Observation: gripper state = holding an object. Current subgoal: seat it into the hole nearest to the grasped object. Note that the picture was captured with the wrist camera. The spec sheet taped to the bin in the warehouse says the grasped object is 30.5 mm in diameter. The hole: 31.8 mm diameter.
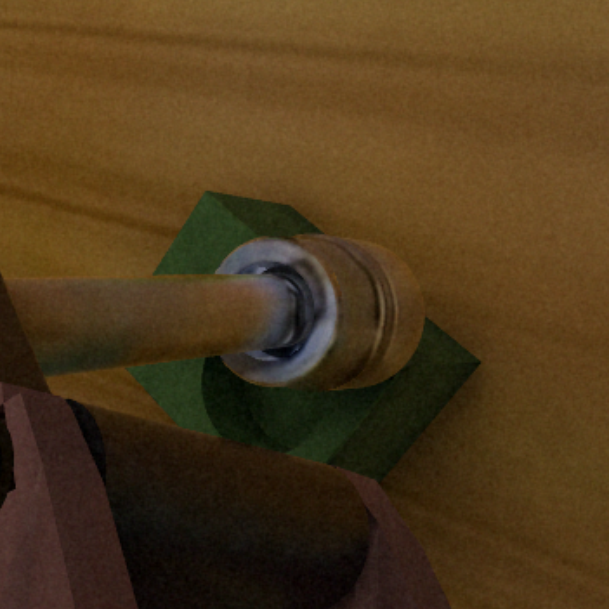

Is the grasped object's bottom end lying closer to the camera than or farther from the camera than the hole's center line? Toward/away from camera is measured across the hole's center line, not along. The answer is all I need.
closer
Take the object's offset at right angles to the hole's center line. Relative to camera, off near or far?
Near
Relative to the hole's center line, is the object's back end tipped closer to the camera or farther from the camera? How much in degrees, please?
3 deg closer
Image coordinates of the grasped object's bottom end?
[352, 313]
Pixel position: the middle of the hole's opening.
[259, 385]
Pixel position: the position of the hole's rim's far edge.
[201, 385]
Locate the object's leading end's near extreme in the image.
[426, 310]
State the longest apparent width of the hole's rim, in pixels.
142
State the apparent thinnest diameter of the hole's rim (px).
122
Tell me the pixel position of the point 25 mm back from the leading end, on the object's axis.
[296, 312]
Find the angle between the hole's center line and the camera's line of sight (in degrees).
32
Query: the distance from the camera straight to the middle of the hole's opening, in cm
23.8 cm
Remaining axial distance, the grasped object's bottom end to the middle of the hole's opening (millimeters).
4 mm
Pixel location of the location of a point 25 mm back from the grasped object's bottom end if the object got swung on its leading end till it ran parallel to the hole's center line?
[289, 311]
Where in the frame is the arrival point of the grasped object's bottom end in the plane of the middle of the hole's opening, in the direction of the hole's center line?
[361, 314]
